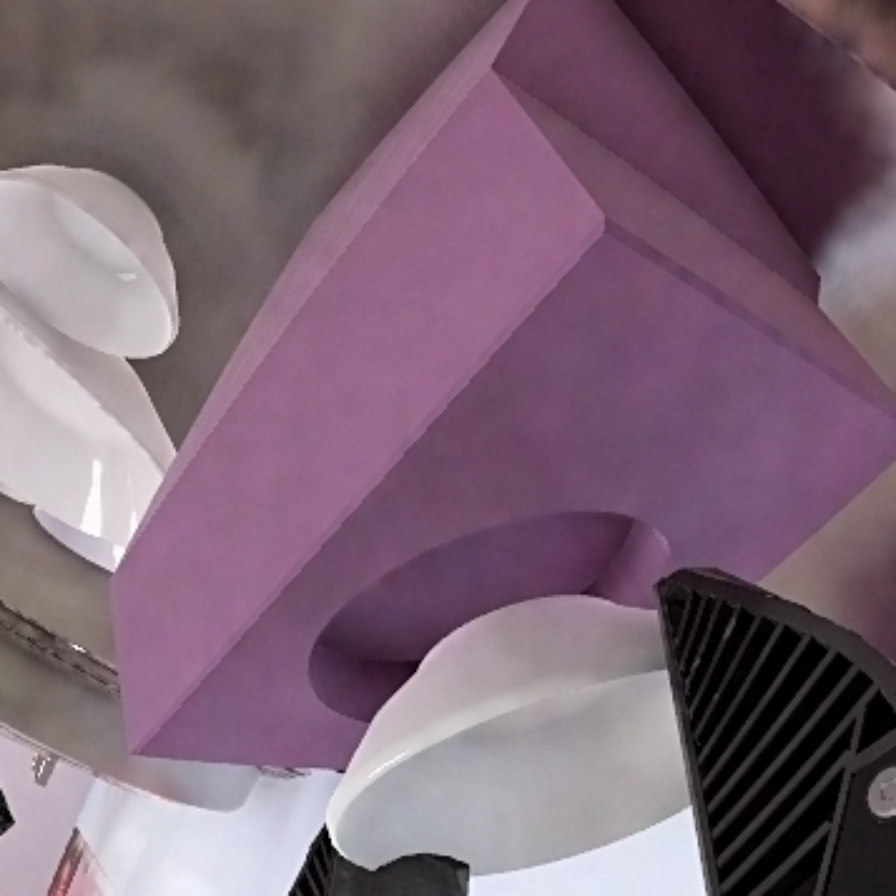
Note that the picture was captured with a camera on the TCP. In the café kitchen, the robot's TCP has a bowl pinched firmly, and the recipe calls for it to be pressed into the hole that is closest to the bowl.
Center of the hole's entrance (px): (497, 634)
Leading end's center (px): (525, 660)
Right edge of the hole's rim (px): (672, 560)
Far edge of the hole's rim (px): (526, 700)
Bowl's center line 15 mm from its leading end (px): (553, 741)
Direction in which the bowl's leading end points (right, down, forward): [-0.29, -0.61, 0.74]
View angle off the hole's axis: 63°
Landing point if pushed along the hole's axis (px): (511, 627)
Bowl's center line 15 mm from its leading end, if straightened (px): (560, 741)
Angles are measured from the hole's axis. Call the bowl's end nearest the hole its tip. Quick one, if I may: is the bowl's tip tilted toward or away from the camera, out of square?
Away
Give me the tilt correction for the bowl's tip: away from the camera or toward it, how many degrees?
Toward the camera, 4°
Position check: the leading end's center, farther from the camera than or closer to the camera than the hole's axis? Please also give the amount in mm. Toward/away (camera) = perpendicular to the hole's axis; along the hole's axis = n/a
1 mm closer
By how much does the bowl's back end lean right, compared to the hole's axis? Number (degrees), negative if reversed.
-4
